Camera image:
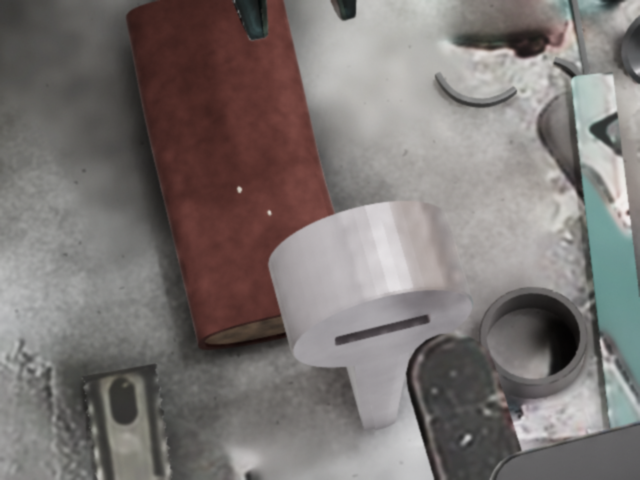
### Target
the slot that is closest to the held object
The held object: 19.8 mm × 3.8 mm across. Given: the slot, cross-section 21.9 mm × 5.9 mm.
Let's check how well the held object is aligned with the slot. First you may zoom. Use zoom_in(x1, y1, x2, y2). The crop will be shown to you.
zoom_in(280, 130, 630, 480)
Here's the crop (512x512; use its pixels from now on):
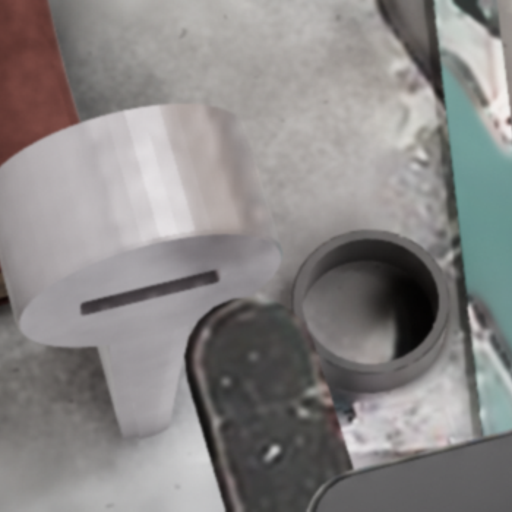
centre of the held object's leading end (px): [232, 302]
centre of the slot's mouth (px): [150, 292]
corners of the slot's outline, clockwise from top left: [80, 303], [221, 268], [219, 281], [80, 316]
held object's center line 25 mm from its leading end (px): [278, 453]
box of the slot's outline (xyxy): [80, 268, 221, 316]
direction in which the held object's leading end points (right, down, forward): [-0.25, -0.88, 0.40]
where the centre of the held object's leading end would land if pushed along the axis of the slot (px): [225, 278]
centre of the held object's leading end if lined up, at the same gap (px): [157, 315]
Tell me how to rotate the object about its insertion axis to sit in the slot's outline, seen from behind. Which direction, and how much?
Clockwise, 3 degrees
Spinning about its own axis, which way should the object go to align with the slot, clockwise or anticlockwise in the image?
It should go clockwise.
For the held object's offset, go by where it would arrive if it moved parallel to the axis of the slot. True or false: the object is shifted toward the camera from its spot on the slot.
False
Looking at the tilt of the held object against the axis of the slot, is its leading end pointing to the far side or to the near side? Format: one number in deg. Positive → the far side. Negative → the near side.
2
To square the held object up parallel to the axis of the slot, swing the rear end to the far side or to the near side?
far side
